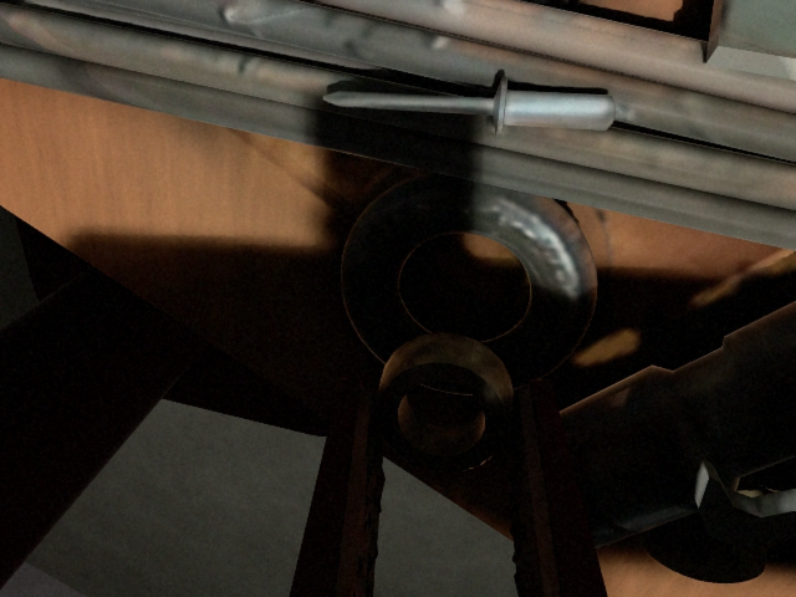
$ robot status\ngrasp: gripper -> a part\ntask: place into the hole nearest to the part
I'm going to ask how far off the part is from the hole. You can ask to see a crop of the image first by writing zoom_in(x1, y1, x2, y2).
zoom_in(310, 160, 630, 480)
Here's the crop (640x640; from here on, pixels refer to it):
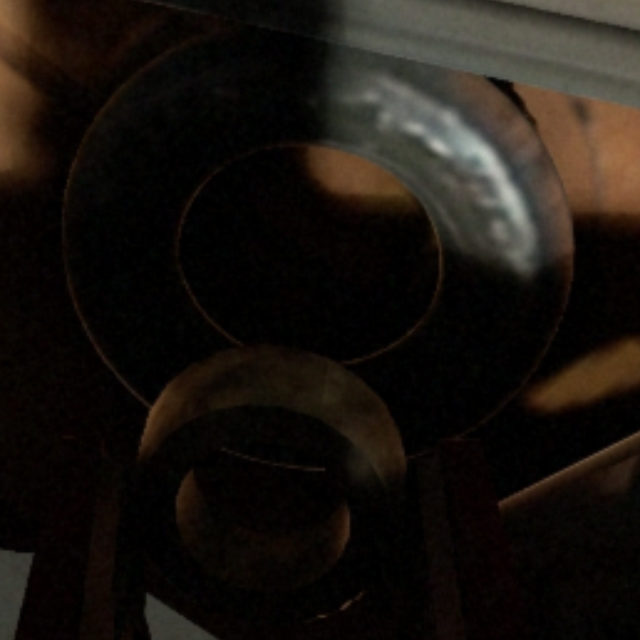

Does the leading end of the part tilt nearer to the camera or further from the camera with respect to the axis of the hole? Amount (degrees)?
10° further

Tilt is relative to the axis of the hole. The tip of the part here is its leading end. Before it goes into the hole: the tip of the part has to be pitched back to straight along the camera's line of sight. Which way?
Toward the lens

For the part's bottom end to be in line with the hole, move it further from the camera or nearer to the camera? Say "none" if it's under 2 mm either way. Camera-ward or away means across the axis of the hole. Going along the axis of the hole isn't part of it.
nearer

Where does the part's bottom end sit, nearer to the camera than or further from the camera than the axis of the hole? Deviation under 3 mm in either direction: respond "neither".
further

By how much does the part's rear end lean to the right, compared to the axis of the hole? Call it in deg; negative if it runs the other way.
1

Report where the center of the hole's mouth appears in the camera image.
(301, 286)

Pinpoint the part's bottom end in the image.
(271, 465)

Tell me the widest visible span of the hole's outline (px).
336

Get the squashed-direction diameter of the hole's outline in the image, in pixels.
286

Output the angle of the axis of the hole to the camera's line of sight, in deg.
32

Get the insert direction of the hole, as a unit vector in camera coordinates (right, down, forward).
[0.20, -0.50, 0.84]

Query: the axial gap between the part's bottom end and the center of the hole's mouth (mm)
20

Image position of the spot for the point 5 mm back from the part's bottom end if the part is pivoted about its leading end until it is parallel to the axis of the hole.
(263, 504)

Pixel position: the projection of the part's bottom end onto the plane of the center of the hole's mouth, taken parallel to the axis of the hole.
(297, 335)
